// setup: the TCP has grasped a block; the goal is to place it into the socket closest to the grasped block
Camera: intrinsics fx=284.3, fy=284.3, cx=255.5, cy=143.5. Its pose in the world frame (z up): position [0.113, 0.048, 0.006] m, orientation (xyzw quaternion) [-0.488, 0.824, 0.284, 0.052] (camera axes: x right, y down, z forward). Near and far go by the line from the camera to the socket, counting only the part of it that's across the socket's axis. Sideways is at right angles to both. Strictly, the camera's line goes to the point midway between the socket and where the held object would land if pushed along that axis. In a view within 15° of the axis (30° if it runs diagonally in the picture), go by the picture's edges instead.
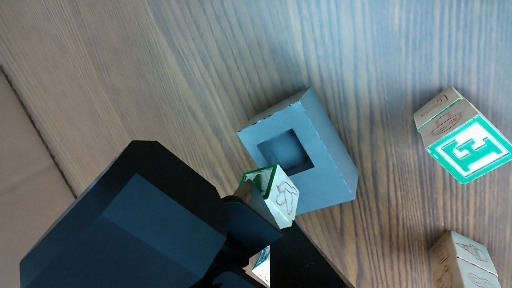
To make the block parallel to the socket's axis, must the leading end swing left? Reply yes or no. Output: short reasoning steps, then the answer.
Leading end at (271, 181)
10 mm back along its center line: (268, 192)
If it were straight, that would be at (266, 189)
The difference has a component of 3.1 px right
At about 1.47 px/mm, that's 3.1 / 1.47 = 2.1 mm
Its tail end leans asin(2.1 / 10) = 12° that way, so its leading end points left
Answer: No

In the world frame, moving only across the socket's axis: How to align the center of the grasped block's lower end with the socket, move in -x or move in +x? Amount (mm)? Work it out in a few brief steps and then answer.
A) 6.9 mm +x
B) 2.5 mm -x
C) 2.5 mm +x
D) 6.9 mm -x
Move right ≈ -1.6 mm, along [-0.85, -0.53, 0.00]
Move away from the camera ≈ -10.4 mm, along [-0.53, 0.85, 0.00]
x: -1.6 × -0.85 + -10.4 × -0.53 = 6.9 mm
Answer: A

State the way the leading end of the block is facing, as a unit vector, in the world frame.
[0.29, -0.07, -0.96]

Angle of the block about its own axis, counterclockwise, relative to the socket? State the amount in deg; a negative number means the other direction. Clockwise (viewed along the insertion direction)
-4

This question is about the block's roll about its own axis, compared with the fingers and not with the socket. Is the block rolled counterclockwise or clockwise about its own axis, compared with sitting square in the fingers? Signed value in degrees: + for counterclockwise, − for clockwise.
-11

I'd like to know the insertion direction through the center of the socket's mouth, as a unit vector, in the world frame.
[0.00, 0.00, -1.00]

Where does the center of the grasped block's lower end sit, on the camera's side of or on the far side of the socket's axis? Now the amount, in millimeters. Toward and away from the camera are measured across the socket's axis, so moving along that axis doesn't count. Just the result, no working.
10.4 mm to the far side

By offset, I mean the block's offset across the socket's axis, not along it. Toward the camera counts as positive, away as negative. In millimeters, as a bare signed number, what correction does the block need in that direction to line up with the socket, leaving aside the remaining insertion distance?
10.4

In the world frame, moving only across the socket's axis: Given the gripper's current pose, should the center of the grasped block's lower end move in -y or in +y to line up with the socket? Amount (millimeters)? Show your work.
Move right ≈ -1.6 mm, along [-0.85, -0.53, 0.00]
Move away from the camera ≈ -10.4 mm, along [-0.53, 0.85, 0.00]
y: -1.6 × -0.53 + -10.4 × 0.85 = -8.0 mm
Answer: 8.0 mm -y

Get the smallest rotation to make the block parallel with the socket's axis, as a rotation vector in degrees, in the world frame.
[4, 17, 0]

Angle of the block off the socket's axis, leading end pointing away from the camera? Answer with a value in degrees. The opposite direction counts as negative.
-12

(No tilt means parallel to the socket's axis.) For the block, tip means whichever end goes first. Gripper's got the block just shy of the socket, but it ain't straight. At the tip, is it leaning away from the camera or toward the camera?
Toward
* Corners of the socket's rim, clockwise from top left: (255, 145), (292, 128), (315, 167), (278, 180)
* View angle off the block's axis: 51°
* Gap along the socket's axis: 22.4 mm
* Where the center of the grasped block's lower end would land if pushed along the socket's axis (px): (280, 166)
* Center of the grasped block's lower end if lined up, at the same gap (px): (275, 170)
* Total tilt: 17°
